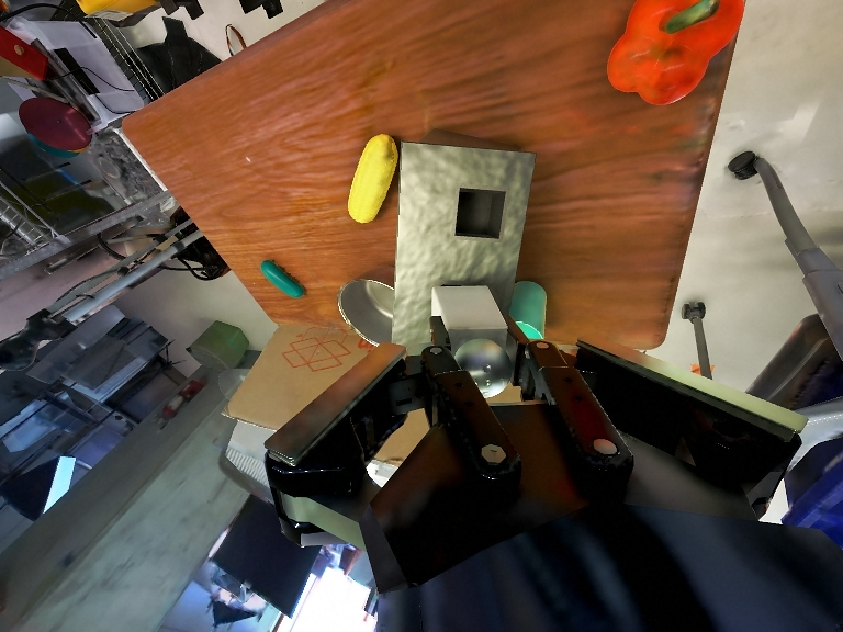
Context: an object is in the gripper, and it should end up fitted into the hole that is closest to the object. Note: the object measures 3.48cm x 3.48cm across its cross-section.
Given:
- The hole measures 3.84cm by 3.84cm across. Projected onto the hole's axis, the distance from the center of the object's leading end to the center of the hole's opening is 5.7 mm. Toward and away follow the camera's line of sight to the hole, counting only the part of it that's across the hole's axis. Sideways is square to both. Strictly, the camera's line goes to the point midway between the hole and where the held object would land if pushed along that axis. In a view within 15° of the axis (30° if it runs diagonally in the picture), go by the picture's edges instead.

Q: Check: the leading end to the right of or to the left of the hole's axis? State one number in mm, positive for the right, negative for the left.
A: -4.1

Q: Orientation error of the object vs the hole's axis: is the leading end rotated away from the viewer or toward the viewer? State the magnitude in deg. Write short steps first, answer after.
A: Leading end at [458, 312]
50 mm back along its center line: [474, 349]
If it were straight, that would be at [471, 342]
The difference has a component of 7.2 px away from the viewer
At about 1.86 px/mm, that's 7.2 / 1.86 = 3.9 mm
Its tail end leans asin(3.9 / 50) = 4° that way, so its leading end points toward the viewer
=> Toward, 4°

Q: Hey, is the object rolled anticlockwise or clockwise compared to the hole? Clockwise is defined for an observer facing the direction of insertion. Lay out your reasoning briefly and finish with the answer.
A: Across its leading end, its midline runs from [431, 312] to [486, 311]
Matched to the hole, that would run from [431, 310] to [485, 313]
So it's rolled about 5° anticlockwise
=> Anticlockwise

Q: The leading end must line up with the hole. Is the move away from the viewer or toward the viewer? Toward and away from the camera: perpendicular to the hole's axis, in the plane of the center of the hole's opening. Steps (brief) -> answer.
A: Leading end at [458, 312], hole at [467, 314]
Gap along the axis ≈ 5.7 mm
Pushed straight in, it lands at [457, 309]
Its miss has a component of 8.9 px toward the viewer
Scale that way ≈ 1.44 px/mm
Offset = 8.9 / 1.44 = 6.2 mm
=> Away
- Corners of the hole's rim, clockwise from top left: [440, 284], [500, 288], [491, 343], [435, 340]
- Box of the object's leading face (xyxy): [431, 285, 488, 337]
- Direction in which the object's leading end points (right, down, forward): [-0.04, -0.38, 0.92]
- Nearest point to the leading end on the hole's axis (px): [468, 317]
